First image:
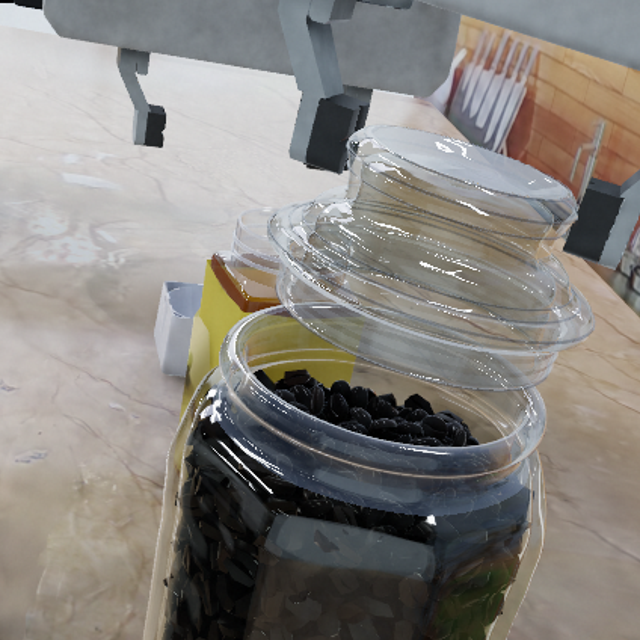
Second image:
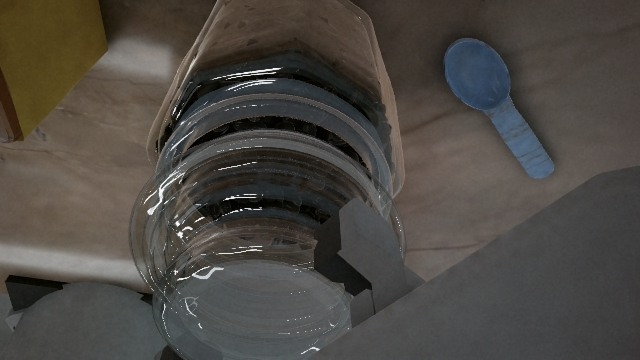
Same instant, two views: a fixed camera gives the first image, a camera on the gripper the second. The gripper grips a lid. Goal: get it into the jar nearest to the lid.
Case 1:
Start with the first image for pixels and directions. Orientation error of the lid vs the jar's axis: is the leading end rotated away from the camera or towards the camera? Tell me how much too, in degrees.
towards, 3°
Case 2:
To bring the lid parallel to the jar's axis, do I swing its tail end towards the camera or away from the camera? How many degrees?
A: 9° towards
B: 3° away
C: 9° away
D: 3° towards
D
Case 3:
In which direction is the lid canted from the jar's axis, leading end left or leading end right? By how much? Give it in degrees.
left, 4°
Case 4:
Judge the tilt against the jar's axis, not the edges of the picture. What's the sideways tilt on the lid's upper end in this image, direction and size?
Right, 4°
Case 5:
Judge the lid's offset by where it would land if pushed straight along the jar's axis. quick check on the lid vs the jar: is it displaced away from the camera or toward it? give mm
away from the camera, 2.1 mm
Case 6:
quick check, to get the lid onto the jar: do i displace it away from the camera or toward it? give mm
toward the camera, 2.1 mm
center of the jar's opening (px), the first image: (387, 368)
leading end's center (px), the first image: (412, 325)
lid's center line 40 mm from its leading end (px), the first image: (459, 187)
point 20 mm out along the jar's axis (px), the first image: (403, 304)
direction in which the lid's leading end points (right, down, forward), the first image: [-0.26, 0.84, 0.47]
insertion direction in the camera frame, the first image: [-0.20, 0.84, 0.51]
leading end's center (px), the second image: (273, 223)
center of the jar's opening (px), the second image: (274, 207)
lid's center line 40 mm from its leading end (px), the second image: (262, 308)
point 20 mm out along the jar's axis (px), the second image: (271, 243)
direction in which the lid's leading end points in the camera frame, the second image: [-0.01, -0.56, 0.83]
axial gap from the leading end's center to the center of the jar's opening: 13.9 mm
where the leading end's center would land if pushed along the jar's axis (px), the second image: (275, 199)
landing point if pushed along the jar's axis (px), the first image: (400, 369)
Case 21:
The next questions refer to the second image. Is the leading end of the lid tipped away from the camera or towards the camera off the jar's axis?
away
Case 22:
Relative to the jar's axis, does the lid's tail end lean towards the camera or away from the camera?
towards
